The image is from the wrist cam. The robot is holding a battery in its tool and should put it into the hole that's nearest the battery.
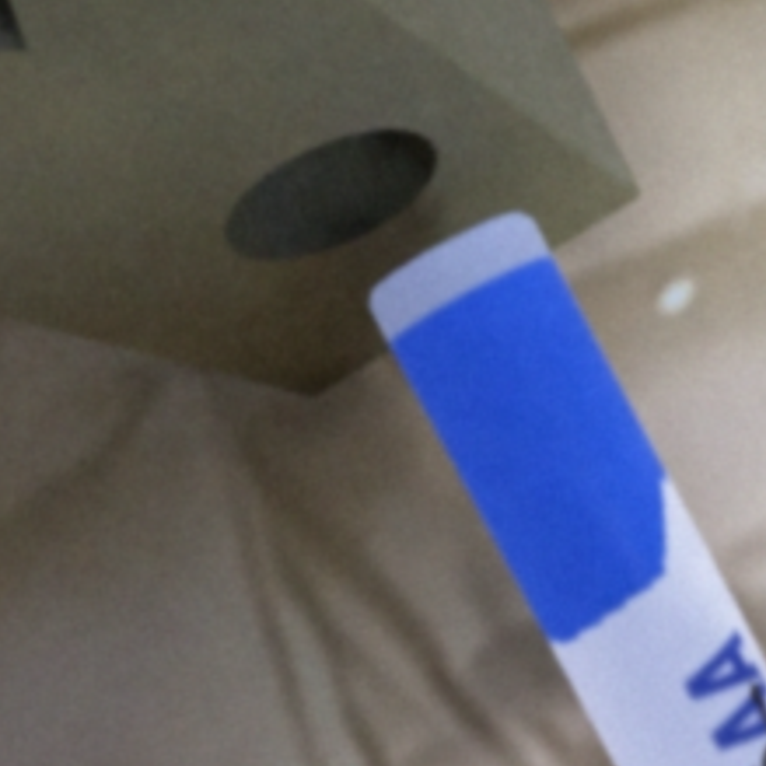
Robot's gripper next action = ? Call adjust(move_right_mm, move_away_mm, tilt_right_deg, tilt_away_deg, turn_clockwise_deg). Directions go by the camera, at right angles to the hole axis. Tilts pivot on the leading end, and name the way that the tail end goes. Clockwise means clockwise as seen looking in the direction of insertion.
adjust(-6.2, 0.1, -3, -14, 0)

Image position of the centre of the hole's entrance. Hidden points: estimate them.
(332, 197)

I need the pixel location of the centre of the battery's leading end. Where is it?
(444, 252)

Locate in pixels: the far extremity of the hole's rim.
(354, 239)

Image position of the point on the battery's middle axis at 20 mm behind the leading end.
(566, 480)

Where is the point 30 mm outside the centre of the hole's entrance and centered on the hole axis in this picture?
(487, 537)

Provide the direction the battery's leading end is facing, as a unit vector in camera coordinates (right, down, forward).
[-0.47, -0.88, -0.07]

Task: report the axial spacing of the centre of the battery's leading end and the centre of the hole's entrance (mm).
8 mm

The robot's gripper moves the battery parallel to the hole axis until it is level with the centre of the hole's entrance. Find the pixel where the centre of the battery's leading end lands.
(403, 164)
